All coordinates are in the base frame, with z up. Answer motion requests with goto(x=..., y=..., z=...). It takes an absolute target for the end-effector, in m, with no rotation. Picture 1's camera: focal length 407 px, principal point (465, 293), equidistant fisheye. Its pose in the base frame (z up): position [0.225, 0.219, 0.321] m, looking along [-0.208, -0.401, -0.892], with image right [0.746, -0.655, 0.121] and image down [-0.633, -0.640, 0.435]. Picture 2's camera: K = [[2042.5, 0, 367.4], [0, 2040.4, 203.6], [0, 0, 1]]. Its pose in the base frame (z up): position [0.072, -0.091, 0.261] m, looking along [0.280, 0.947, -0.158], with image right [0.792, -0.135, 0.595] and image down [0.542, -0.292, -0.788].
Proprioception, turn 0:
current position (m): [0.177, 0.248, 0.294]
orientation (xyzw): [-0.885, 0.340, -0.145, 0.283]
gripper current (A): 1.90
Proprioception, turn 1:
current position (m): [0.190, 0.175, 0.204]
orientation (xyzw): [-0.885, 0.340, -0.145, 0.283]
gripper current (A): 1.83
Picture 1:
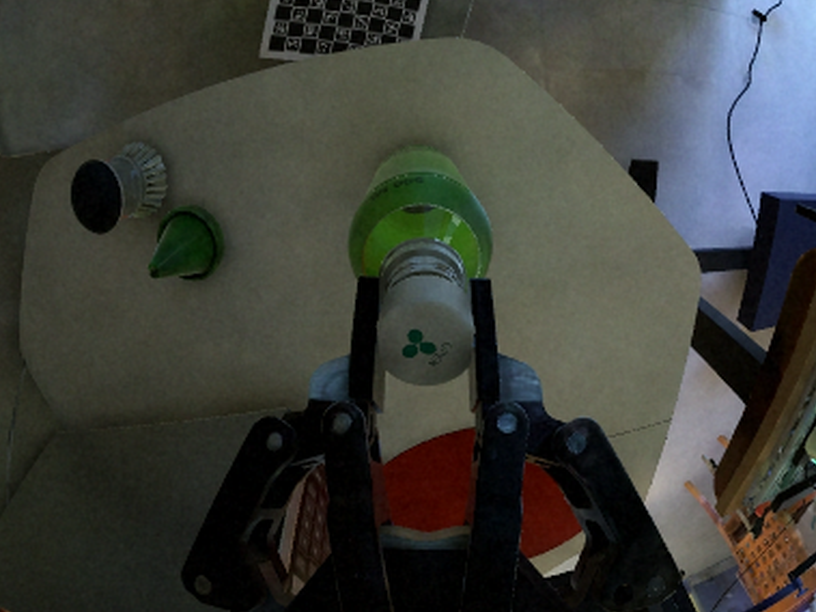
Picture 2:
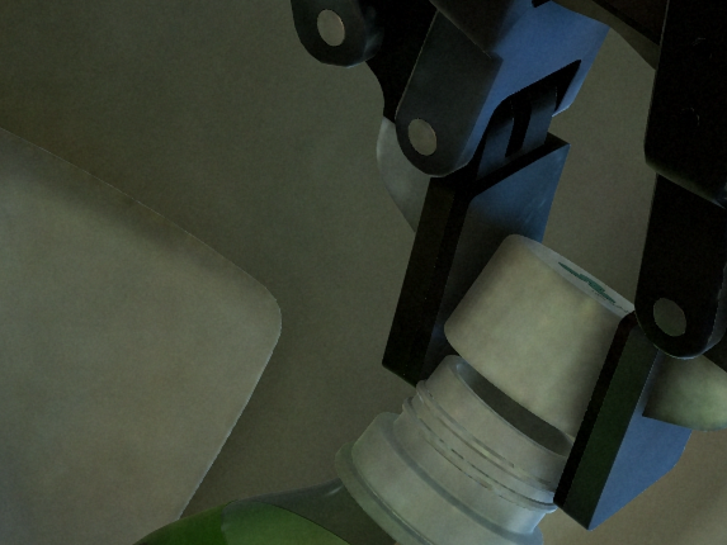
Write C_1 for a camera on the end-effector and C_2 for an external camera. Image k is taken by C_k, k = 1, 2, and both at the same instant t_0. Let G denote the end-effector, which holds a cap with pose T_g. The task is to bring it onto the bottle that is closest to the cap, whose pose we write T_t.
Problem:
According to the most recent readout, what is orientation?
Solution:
[-0.885, 0.340, -0.145, 0.283]
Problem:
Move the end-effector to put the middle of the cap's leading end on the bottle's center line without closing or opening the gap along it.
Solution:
goto(x=0.191, y=0.177, z=0.204)
